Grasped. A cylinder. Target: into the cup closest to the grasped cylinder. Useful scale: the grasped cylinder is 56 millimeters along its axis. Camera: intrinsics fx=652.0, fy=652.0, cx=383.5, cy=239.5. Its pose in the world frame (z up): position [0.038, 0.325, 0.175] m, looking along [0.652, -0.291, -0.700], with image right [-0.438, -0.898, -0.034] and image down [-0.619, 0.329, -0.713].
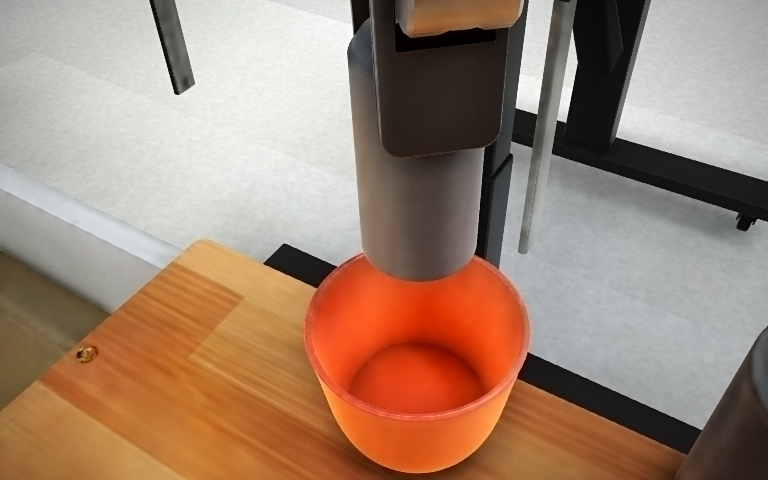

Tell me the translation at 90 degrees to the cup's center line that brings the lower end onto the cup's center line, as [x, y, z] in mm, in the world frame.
[-6.9, 4.4, 0.0]
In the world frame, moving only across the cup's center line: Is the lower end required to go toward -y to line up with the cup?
no
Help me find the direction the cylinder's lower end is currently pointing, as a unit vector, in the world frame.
[-0.01, 0.00, -1.00]
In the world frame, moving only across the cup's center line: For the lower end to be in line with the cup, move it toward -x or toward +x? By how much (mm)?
-x, 6.9 mm
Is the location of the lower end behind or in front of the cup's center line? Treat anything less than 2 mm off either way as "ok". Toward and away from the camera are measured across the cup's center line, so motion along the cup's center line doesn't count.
behind
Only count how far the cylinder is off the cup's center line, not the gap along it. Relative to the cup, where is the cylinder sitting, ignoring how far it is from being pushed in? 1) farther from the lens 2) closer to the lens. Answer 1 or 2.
1
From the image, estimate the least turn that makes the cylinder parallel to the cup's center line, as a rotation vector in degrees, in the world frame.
[0, -1, 0]
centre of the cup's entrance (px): (416, 319)
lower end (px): (418, 241)
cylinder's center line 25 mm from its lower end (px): (419, 159)
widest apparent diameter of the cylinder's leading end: 115 px
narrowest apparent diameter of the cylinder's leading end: 79 px
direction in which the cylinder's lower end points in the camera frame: [0.04, 0.72, 0.69]
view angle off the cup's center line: 39°
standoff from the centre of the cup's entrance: 20.3 mm
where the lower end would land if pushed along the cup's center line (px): (418, 295)
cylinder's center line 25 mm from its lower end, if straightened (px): (419, 160)
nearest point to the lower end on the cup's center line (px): (416, 265)
